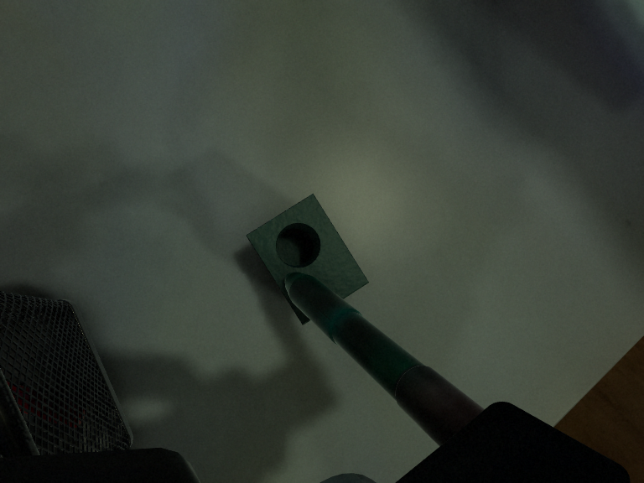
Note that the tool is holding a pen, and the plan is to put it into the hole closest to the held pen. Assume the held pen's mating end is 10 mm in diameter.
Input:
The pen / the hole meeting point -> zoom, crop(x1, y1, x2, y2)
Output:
crop(200, 200, 380, 380)
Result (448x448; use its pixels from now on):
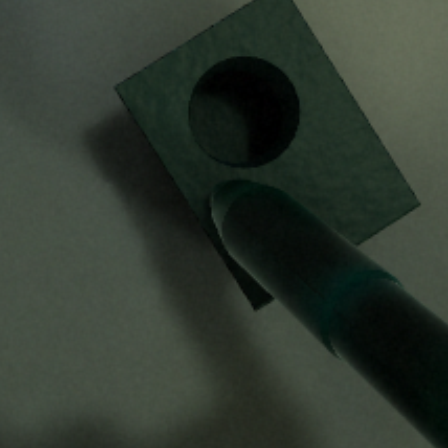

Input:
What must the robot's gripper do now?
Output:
Swing the pen's tail end 19 degrees left and 15 degrees up in the image, pivoting on its leading end. Move the pen 2.9 mm right and 10.3 mm up in the image. Then guide it straight in.

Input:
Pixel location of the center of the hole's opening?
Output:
(244, 112)

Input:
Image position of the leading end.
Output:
(222, 192)

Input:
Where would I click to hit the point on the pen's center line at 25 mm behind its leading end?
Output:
(299, 258)

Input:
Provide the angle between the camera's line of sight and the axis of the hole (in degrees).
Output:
2

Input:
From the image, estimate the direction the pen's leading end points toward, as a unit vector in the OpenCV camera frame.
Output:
[-0.40, -0.24, 0.89]

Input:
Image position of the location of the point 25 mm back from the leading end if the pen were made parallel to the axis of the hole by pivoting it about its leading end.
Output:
(226, 201)

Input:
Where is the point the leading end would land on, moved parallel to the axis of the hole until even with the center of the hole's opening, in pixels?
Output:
(221, 191)

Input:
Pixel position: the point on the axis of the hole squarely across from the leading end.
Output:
(244, 112)
